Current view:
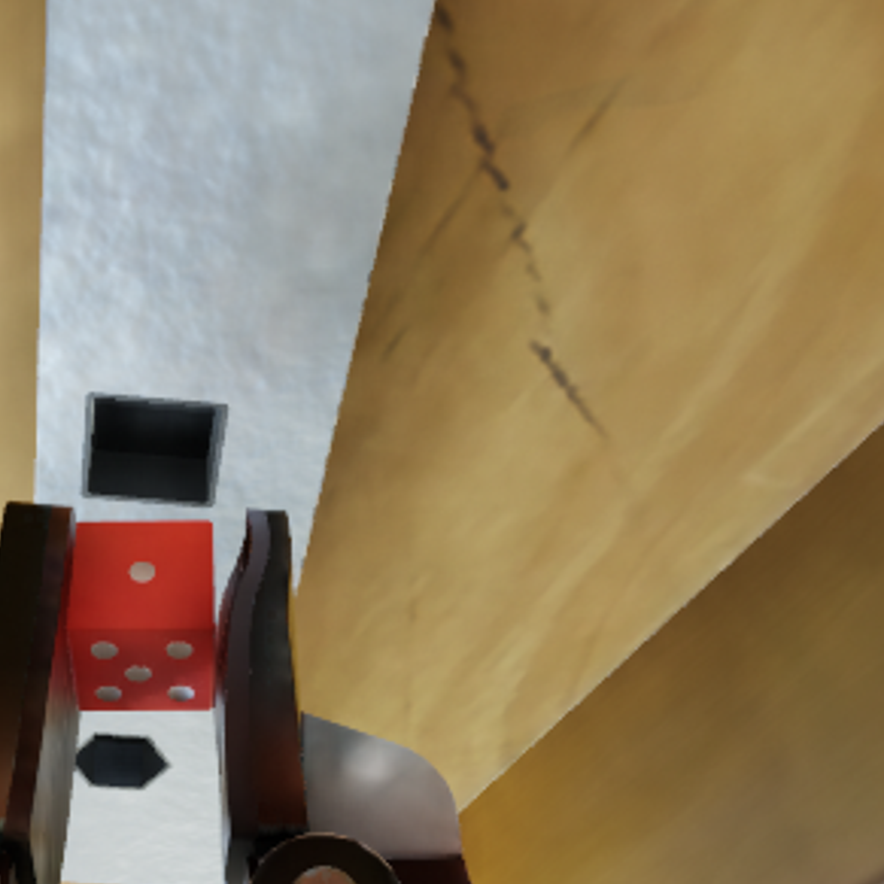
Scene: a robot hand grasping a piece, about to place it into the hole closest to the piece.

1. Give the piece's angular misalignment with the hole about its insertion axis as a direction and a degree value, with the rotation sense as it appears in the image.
anticlockwise 6 deg

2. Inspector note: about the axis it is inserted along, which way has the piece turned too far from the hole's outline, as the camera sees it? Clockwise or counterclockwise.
counterclockwise

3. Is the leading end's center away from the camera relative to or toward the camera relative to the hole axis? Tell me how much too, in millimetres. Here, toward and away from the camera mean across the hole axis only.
3.1 mm toward

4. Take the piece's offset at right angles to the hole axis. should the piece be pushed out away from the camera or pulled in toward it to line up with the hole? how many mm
pushed out away from the camera, 3.1 mm

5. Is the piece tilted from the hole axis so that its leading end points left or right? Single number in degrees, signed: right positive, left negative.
-1

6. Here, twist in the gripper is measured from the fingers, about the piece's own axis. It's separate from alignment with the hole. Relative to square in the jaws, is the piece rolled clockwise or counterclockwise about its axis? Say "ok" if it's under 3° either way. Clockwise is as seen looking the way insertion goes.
ok

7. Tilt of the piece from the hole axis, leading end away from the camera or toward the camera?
Toward

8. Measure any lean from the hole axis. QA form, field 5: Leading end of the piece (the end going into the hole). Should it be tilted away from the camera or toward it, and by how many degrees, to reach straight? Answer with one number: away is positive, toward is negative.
4°
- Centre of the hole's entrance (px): (152, 452)
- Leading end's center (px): (146, 563)
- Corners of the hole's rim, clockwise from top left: (92, 397), (222, 408), (207, 503), (86, 493)
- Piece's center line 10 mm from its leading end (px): (144, 638)
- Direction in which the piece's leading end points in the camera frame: [0.01, -0.72, 0.69]
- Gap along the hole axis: 21.9 mm
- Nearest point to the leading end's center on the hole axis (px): (146, 583)
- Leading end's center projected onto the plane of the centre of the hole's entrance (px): (152, 432)
